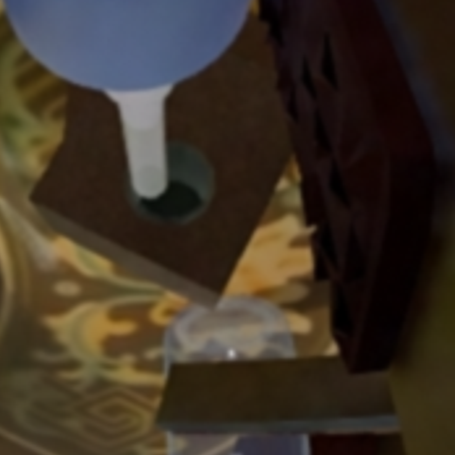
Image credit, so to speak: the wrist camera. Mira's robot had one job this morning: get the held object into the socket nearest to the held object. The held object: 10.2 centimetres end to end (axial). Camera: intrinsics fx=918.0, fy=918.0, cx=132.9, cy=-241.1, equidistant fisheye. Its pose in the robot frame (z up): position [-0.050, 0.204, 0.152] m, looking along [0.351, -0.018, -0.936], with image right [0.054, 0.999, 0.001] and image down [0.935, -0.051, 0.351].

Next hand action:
Swing the held object's rear end 4.8° down in the image, pivoting on its leading end. Shift the held object 3 mm right. Then push it straight in.

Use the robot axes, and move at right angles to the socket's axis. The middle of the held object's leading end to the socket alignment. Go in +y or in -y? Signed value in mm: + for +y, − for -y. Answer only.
3

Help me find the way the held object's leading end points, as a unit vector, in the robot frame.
[0.90, 0.00, -0.44]

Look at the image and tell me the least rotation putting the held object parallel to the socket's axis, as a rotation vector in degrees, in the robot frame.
[0, 5, 0]

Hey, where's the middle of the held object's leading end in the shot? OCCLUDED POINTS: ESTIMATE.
[149, 181]

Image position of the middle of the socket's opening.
[169, 182]

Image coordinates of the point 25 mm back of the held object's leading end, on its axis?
[142, 117]

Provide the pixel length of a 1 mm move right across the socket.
7.4

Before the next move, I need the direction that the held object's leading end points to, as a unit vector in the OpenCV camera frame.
[0.05, 0.68, 0.73]

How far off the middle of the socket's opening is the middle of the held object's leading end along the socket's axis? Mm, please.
Unclear when looking along the axis: about 0 to 11 mm. A side view would help.

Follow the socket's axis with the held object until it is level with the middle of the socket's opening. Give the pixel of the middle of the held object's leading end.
[149, 182]

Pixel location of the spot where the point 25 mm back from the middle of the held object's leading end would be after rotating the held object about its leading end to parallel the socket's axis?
[143, 135]

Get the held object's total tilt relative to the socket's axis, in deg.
4.8
